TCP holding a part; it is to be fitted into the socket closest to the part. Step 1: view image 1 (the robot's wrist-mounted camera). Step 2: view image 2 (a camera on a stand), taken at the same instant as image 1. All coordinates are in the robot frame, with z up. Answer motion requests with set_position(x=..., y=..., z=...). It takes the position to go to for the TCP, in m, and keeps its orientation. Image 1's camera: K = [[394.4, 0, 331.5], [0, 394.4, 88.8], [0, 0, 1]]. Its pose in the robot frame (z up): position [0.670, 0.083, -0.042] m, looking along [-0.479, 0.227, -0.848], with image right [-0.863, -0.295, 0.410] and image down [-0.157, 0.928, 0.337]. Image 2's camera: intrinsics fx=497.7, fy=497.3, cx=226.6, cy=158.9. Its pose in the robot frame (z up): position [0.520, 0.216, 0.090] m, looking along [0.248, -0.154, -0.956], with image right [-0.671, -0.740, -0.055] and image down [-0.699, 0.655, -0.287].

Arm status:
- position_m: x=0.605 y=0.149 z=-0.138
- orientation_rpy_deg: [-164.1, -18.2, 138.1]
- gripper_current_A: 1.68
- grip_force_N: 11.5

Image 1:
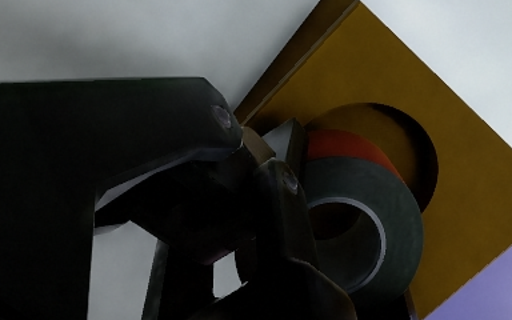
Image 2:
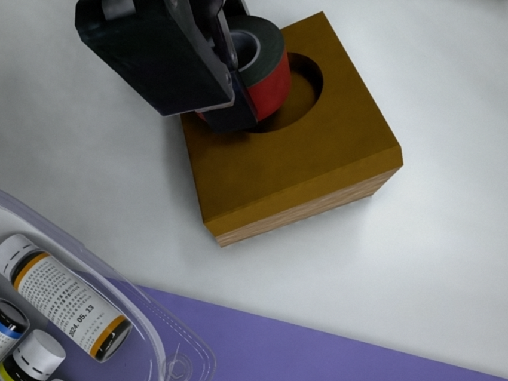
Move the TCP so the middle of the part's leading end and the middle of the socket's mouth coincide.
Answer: set_position(x=0.594, y=0.139, z=-0.139)
